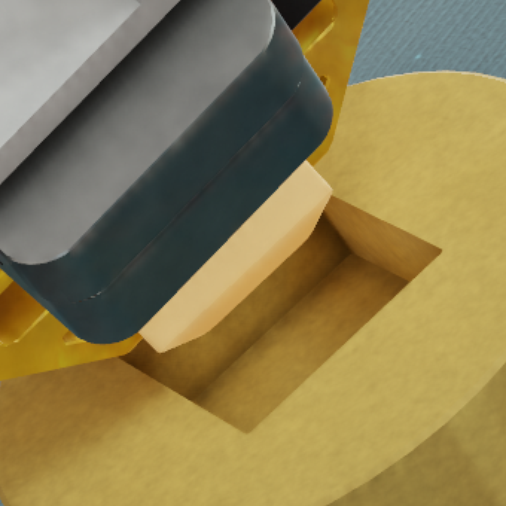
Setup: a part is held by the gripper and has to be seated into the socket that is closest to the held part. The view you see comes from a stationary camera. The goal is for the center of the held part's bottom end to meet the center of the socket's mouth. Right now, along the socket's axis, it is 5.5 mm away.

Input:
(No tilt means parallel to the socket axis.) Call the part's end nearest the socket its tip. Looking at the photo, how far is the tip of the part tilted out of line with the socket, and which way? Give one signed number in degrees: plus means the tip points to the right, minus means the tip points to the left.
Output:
7°
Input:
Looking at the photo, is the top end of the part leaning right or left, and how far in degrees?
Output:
Left, 7°
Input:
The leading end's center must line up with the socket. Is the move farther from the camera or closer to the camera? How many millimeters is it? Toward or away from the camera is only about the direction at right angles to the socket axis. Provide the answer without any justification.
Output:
Closer, 10 mm
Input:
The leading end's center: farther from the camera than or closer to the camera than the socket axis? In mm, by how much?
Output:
Farther, 10 mm
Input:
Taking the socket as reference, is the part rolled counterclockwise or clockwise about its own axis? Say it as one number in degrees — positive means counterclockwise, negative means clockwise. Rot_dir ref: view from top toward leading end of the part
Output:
-11
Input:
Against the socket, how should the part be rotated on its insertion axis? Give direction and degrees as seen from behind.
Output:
Anticlockwise 11°
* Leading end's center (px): (226, 251)
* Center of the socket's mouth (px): (276, 304)
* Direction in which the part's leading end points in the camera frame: [0.63, 0.63, 0.45]
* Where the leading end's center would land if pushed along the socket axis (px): (246, 278)
